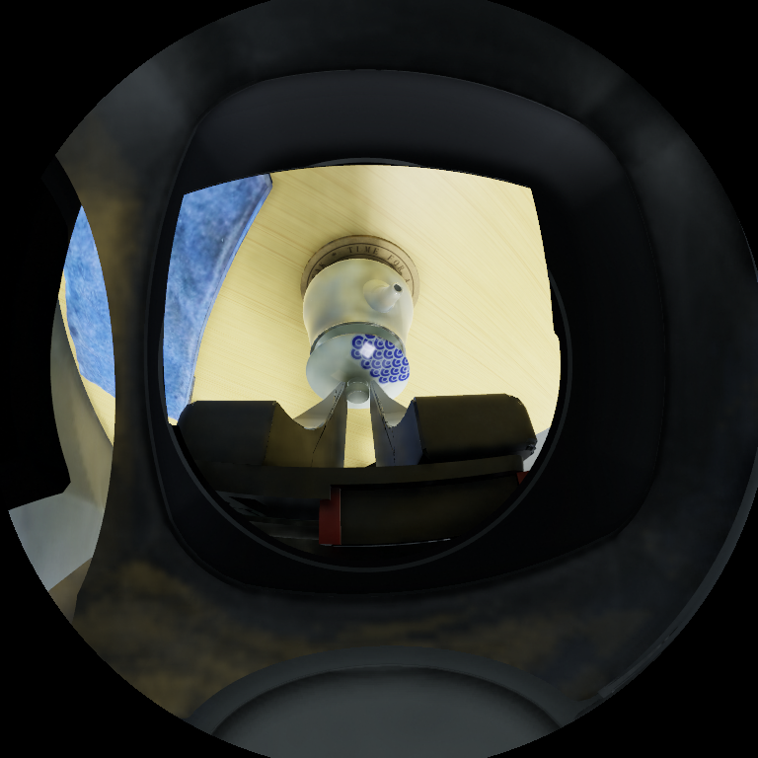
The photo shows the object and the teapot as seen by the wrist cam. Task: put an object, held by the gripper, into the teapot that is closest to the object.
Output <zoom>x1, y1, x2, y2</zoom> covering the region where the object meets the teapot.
<zoom>250, 280, 440, 470</zoom>
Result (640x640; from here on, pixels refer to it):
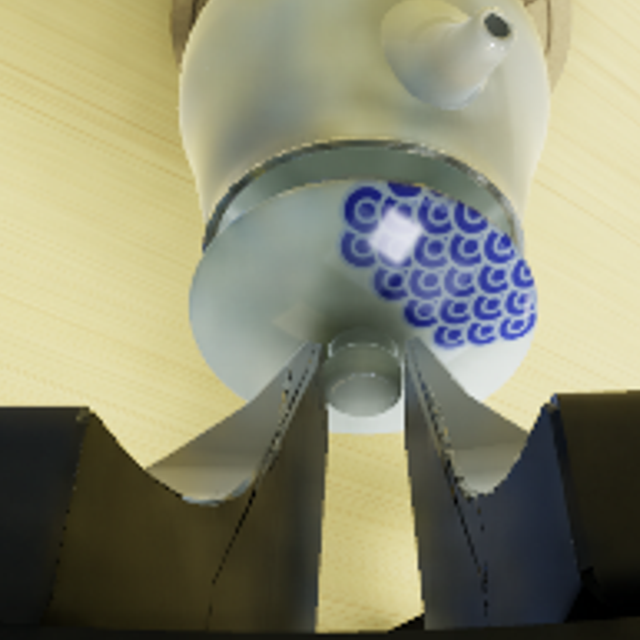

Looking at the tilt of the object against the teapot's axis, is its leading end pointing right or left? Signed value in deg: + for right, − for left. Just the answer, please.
0.7

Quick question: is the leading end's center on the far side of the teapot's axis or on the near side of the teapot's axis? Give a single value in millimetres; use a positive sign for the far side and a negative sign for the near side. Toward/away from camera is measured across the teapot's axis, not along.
0.0

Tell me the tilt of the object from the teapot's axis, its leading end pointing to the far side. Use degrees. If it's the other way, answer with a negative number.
5.5

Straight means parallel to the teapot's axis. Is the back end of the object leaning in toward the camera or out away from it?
toward

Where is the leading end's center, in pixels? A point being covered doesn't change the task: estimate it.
[363, 281]

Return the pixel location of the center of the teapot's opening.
[364, 266]

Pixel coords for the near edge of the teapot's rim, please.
[363, 148]

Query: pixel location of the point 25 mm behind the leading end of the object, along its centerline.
[362, 382]

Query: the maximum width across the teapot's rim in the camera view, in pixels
300 px

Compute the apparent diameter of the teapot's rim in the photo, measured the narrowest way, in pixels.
208 px

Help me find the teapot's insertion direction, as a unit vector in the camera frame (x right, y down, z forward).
[-0.06, -0.78, 0.62]

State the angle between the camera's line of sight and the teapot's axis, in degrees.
47.3°

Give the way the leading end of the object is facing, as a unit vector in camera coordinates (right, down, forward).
[-0.05, -0.72, 0.69]

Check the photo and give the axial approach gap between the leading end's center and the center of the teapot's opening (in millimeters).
3.8 mm

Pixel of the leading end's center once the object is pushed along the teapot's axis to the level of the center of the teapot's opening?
[363, 266]

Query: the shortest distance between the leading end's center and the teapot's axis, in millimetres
0.1 mm
